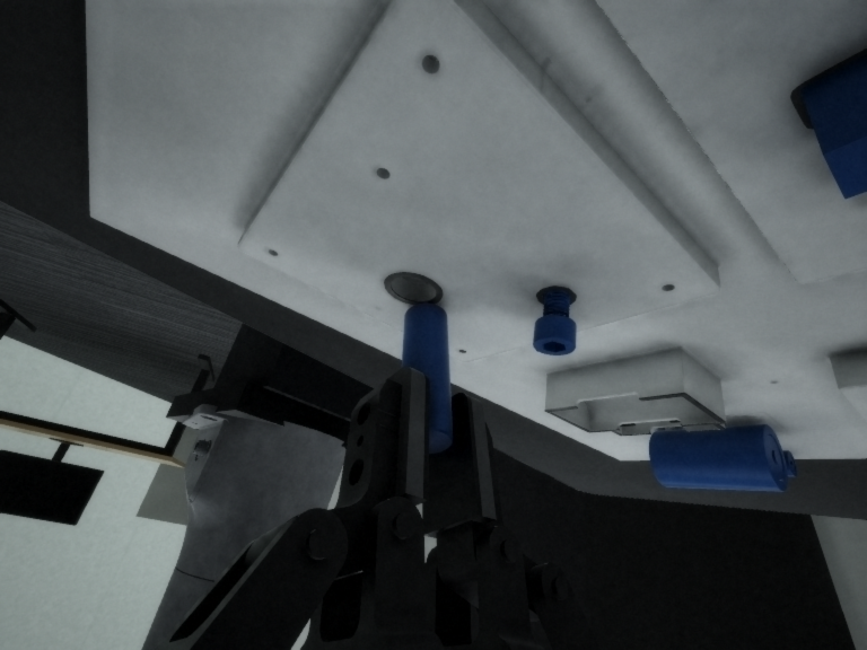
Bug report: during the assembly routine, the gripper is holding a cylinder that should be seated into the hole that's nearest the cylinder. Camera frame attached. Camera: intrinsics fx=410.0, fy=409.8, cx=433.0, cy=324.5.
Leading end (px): (425, 317)
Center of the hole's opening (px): (413, 290)
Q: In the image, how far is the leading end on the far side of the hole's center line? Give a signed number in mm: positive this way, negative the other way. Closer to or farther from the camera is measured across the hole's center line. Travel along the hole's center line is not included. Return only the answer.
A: 8.3
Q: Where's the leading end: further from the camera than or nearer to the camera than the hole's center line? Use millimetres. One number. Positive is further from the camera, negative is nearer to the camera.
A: 8.3
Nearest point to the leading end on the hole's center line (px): (410, 302)
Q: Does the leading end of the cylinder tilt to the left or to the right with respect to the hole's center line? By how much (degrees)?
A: Left, 8.9°
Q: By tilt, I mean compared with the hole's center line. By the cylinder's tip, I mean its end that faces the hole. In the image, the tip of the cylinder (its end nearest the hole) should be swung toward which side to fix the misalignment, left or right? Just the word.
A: right
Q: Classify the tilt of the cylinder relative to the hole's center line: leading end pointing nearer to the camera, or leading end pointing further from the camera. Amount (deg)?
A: Further, 17.2°
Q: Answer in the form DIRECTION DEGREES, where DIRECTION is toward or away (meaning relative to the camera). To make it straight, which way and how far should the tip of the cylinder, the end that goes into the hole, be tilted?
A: toward 17.2
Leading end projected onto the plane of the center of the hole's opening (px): (428, 305)
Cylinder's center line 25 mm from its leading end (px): (426, 371)
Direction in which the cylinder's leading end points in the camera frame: [-0.02, -0.73, 0.68]
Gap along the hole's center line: 5.2 mm
